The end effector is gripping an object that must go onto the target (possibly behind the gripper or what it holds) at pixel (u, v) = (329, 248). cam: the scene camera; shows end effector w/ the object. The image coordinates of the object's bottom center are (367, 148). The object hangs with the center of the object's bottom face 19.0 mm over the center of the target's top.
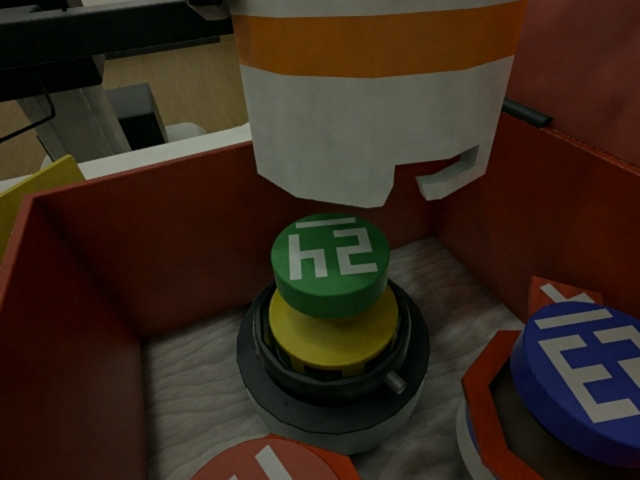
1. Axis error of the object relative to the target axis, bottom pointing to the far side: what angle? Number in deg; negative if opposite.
-6
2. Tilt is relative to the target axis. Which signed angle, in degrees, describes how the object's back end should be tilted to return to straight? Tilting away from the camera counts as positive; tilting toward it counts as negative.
-6°
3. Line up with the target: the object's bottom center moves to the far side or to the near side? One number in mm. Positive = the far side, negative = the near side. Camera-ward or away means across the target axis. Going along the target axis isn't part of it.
-21
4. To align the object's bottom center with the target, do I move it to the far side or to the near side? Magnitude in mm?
Near side, 21 mm
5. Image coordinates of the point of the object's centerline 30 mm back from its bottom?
(371, 26)
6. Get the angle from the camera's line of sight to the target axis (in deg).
46 degrees
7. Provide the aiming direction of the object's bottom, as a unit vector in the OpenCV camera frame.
[0.05, 0.80, 0.60]
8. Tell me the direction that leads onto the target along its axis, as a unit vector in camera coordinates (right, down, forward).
[0.05, 0.74, 0.67]
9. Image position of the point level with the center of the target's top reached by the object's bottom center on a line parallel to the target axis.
(365, 202)
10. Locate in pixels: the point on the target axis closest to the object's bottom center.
(327, 192)
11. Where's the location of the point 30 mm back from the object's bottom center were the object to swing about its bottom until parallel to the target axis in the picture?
(371, 28)
